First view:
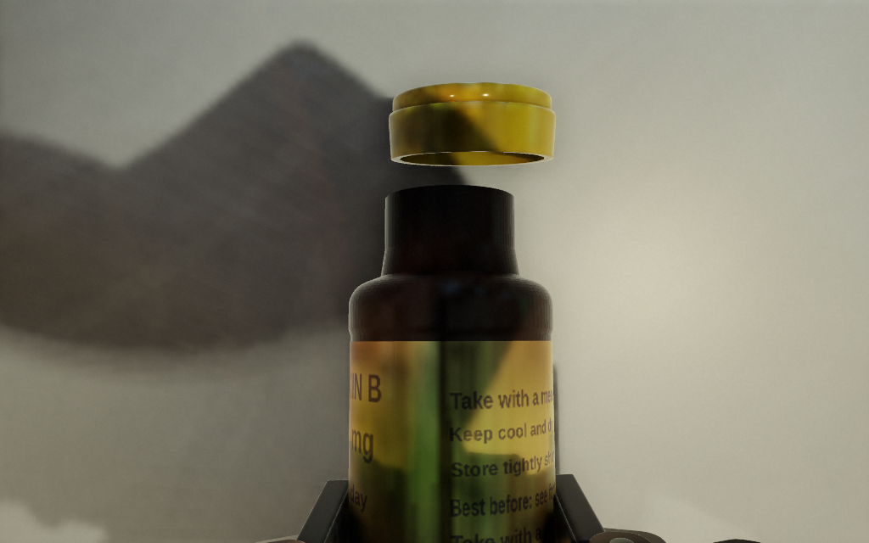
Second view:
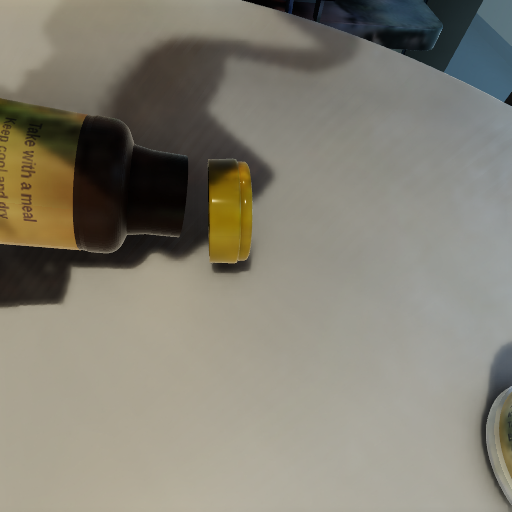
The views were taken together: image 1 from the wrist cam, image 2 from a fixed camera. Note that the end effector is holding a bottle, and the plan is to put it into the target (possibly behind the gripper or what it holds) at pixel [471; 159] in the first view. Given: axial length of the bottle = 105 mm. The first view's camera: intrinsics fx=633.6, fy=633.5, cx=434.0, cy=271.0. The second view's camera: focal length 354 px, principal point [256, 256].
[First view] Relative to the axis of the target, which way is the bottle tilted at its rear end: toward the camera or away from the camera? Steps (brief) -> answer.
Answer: If it were straight, the bottle would be seen about 88° from end-on
It's seen about 77° from end-on
Its rear end leans 88 - 77 = 11° toward the camera, so its leading end points away from the camera
Final answer: toward
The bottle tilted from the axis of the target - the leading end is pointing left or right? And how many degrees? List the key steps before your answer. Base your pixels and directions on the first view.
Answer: Leading end at [449, 200]
50 mm back along its center line: [451, 404]
If it were straight, that would be at [449, 397]
The difference has a component of 1.9 px right
At about 4.03 px/mm, that's 1.9 / 4.03 = 0.5 mm
Its rear end leans asin(0.5 / 50) = 1° that way, so its leading end points left
Final answer: left, 1°
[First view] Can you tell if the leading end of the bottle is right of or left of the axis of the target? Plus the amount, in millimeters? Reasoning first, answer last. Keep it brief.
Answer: Leading end at [449, 200], target at [471, 159]
Gap along the axis ≈ 10.3 mm
Pushed straight in, it lands at [449, 158]
Its miss has a component of 21.8 px left
Scale that way ≈ 4.01 px/mm
Offset = 21.8 / 4.01 = 5.4 mm
Final answer: left, 5.4 mm
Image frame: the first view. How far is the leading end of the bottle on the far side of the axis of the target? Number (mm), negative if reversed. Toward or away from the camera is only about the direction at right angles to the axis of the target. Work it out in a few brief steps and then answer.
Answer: The first view: leading end at [449, 200], target at [471, 159]
The second view: leading end at [182, 197], target at [208, 211]
Let g be the gap along the axis, d the offset away from the first view's camera, and s the offset to the right in the first view
s ≈ -5.4 mm
In the first view it looks 10.0 mm out along the axis: 1.0 g + 0.09 d = 10.0
In the second view it looks -5.8 mm across the axis (down is positive): 0.65 d + 0.76 s = -5.8
Solving: g = 10.2 mm, d = -2.6 mm
Final answer: -2.6
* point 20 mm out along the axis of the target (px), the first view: [471, 239]
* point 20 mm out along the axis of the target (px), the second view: [157, 211]
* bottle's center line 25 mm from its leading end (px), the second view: [115, 188]
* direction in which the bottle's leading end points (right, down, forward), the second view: [0.95, 0.08, 0.30]
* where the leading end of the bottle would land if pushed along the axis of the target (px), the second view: [208, 197]
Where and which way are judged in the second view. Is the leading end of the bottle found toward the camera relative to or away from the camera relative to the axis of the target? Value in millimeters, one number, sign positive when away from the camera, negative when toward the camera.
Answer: 1.7
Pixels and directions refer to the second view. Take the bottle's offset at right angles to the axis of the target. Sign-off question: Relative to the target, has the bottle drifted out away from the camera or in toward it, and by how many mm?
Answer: Out away from the camera, 1.7 mm
